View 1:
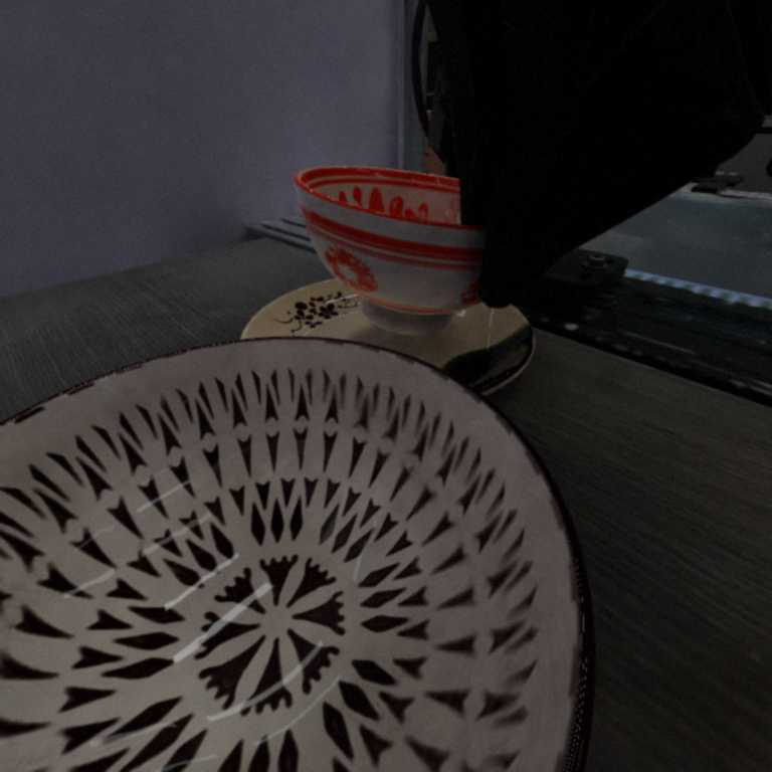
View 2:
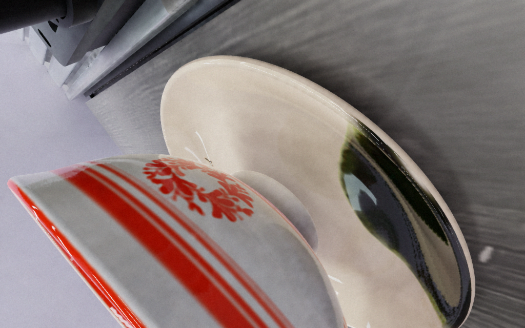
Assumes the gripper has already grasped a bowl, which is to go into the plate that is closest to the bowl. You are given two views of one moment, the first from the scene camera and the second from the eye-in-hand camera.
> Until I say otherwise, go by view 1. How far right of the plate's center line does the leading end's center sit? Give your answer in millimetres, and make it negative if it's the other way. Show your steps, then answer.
Leading end at (406, 314), plate at (385, 322)
Gap along the axis ≈ 4.3 mm
Pushed straight in, it lands at (406, 321)
Its miss has a component of 20.8 px right
Scale that way ≈ 1.86 px/mm
Offset = 20.8 / 1.86 = 11.2 mm
Answer: +11.2
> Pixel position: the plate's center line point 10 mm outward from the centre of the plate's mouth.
(385, 305)
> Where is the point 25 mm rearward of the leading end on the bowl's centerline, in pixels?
(414, 268)
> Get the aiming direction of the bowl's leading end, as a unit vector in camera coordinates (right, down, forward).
[-0.12, 0.80, 0.59]
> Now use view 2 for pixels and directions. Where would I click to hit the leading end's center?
(268, 216)
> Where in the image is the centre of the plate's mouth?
(270, 220)
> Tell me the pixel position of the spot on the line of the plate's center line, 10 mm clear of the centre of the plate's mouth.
(256, 236)
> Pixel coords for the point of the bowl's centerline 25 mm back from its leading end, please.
(229, 259)
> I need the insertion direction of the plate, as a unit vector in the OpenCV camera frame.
[0.63, -0.58, 0.52]
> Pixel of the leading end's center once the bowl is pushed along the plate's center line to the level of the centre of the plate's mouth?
(274, 210)
